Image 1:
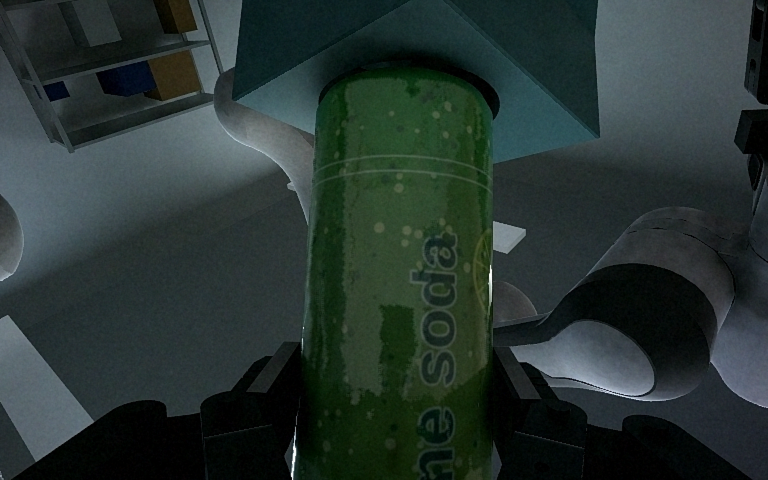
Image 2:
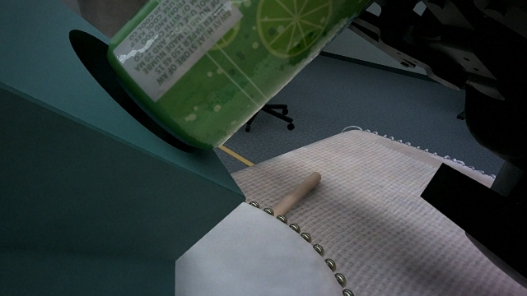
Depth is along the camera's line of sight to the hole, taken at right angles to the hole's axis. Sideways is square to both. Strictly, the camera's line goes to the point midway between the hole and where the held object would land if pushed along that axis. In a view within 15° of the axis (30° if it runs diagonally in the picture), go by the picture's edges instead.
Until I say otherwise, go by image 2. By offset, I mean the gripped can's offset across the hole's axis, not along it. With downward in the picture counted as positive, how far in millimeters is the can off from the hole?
+7.5 mm

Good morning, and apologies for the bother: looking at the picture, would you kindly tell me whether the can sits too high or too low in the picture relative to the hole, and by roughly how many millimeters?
Too low, by 7.5 mm

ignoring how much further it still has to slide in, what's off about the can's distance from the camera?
it's too far

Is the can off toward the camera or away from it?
away

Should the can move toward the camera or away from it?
toward
